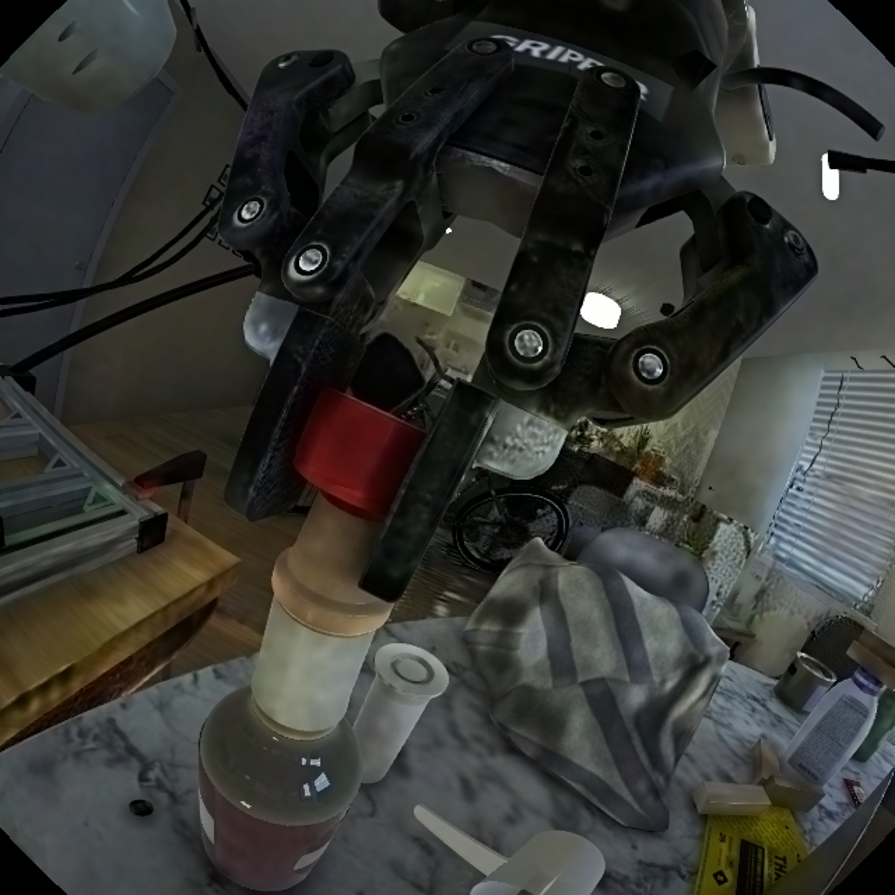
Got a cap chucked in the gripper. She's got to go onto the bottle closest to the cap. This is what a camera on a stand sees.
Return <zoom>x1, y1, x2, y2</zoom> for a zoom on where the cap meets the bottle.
<zoom>270, 360, 460, 550</zoom>
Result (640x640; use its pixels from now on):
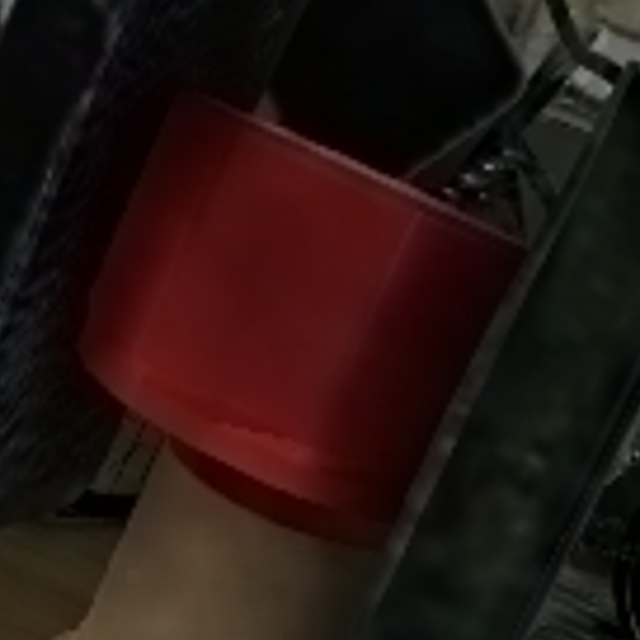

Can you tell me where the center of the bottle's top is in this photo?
(314, 477)

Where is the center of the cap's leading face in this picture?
(273, 429)

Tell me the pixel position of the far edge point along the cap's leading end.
(289, 392)

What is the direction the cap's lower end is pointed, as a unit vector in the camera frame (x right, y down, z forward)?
[-0.42, 0.91, 0.03]

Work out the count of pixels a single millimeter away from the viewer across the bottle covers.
5.6

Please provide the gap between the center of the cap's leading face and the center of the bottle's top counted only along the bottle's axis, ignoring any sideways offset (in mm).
2.7 mm

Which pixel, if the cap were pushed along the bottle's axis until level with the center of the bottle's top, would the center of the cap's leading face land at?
(259, 472)

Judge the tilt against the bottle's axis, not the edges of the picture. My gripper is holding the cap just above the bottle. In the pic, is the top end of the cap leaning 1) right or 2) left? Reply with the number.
1

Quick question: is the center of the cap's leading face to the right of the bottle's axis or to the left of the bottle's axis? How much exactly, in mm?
left, 3.1 mm

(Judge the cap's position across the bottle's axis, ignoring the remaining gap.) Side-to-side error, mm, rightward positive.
-3.1 mm

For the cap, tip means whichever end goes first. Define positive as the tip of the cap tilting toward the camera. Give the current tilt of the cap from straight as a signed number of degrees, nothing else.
5

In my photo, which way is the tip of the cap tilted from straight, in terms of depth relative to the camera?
Toward the camera

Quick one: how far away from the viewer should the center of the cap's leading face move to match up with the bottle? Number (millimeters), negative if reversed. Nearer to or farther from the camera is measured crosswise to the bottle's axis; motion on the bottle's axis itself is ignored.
+2.4
